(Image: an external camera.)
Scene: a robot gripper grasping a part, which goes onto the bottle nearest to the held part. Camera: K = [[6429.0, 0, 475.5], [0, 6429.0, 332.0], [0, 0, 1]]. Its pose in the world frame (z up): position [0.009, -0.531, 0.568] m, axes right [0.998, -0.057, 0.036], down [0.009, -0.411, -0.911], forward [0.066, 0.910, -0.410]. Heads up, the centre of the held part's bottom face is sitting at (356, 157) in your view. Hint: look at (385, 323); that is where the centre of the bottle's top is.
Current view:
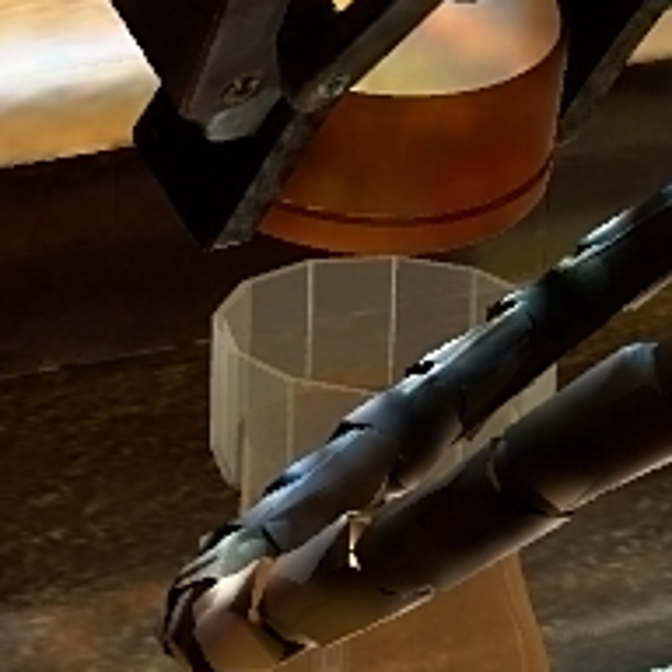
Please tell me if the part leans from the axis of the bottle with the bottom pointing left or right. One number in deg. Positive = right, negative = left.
-6
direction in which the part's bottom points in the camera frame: [-0.14, 0.85, 0.51]
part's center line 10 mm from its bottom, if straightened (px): (358, 89)
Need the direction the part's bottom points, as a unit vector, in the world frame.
[-0.10, 0.13, -0.99]
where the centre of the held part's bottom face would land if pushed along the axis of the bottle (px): (350, 343)
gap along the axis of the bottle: 28 mm
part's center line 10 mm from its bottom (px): (365, 94)
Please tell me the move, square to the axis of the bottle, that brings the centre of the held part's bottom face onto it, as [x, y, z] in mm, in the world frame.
[5.1, 6.7, 0.0]
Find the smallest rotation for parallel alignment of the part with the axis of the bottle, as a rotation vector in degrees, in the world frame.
[-7, -5, 0]
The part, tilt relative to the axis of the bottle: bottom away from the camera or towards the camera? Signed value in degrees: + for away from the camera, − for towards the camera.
7
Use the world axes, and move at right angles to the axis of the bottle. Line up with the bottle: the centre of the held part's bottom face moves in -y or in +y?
+y
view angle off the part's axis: 61 degrees
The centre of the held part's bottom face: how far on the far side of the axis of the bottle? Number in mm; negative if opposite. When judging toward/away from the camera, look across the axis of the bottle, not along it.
-7
